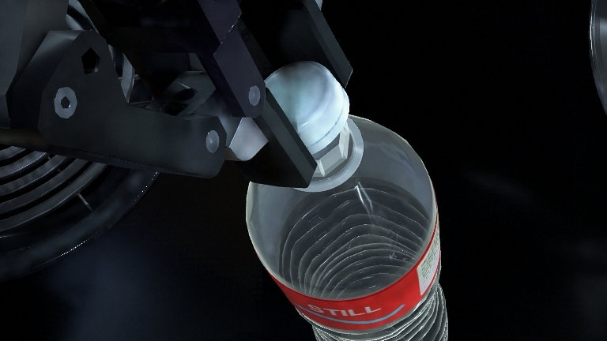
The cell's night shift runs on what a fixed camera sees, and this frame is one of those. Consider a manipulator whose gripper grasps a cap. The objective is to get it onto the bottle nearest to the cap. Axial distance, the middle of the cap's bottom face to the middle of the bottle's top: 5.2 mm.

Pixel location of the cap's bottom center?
(307, 120)
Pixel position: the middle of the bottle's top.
(308, 132)
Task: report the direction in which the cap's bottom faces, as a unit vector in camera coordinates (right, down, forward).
[0.45, 0.56, 0.70]
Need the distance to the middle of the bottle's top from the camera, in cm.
26.6 cm
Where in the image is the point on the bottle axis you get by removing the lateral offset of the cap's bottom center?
(305, 123)
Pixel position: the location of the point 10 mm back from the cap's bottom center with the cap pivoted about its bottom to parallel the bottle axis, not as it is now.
(300, 101)
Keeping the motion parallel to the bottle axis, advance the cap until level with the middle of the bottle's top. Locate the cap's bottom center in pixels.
(310, 129)
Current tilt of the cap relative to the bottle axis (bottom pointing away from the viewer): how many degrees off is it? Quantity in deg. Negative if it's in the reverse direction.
-13
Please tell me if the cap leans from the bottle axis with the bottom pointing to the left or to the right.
right
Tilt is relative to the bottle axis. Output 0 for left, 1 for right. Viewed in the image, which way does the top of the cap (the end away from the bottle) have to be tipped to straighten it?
1
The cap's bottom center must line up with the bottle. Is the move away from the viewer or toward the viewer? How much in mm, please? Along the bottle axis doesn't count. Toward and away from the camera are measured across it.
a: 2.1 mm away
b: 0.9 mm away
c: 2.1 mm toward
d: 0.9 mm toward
d
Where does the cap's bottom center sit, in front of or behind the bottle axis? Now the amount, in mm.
behind, 0.9 mm
